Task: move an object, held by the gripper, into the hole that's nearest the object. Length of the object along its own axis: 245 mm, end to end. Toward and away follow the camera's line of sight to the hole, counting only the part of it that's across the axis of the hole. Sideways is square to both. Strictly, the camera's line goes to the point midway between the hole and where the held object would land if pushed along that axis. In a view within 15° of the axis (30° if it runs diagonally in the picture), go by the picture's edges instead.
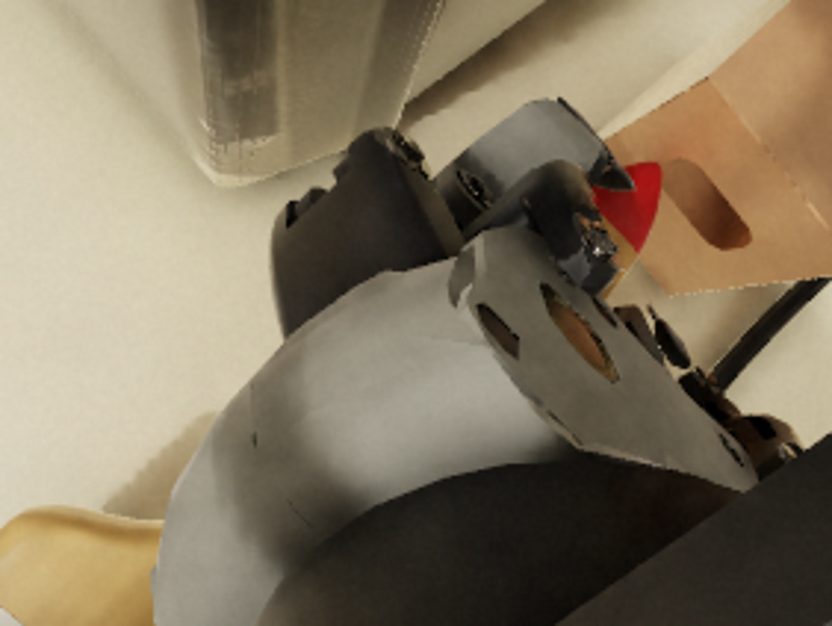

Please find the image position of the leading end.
(656, 165)
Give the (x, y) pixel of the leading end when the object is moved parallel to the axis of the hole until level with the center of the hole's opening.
(658, 163)
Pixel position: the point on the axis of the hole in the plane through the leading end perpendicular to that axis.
(700, 207)
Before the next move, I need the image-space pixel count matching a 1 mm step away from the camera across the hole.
2.1
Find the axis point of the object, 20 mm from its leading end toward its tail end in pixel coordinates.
(611, 217)
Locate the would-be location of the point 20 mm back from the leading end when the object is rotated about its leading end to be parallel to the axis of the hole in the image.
(606, 212)
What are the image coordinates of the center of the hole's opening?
(702, 205)
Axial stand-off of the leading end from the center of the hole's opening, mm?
0.9 mm
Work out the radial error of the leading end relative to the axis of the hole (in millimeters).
15.9 mm
